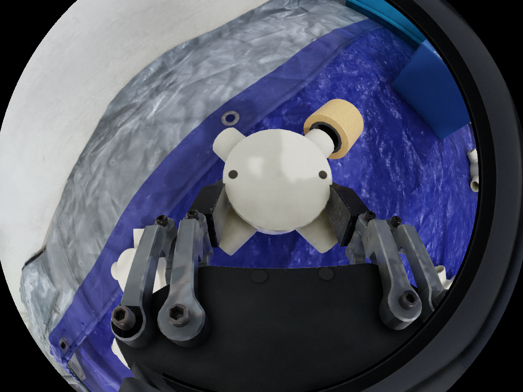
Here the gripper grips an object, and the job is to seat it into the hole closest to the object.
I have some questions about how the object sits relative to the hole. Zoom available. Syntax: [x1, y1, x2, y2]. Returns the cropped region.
[210, 100, 350, 240]
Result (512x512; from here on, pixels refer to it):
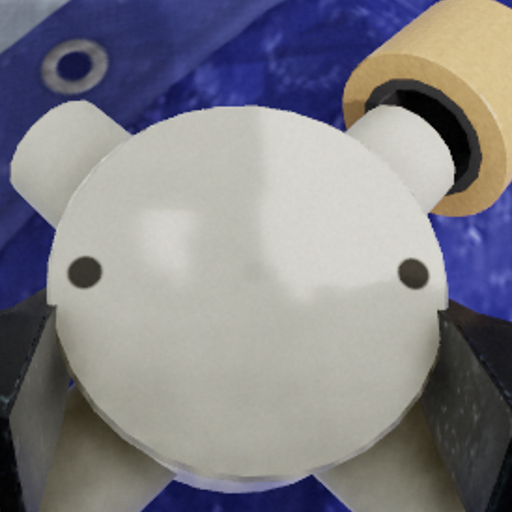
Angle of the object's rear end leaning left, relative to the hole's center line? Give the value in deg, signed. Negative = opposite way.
0.9
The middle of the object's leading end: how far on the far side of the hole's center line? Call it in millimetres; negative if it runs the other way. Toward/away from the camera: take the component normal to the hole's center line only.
-1.6
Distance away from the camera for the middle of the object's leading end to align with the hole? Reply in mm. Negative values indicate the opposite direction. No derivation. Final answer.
1.6
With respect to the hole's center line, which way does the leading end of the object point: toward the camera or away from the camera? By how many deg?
Toward, 7.1°
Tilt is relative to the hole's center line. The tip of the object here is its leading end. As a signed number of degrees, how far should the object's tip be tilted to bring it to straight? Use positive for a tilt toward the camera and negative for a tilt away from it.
-7.1°
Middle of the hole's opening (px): [421, 139]
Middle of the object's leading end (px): [409, 150]
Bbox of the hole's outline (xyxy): [374, 89, 470, 186]
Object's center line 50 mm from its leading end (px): [258, 299]
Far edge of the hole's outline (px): [395, 165]
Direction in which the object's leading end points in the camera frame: [0.70, -0.68, 0.20]
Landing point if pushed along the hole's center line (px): [424, 135]
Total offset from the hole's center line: 1.6 mm
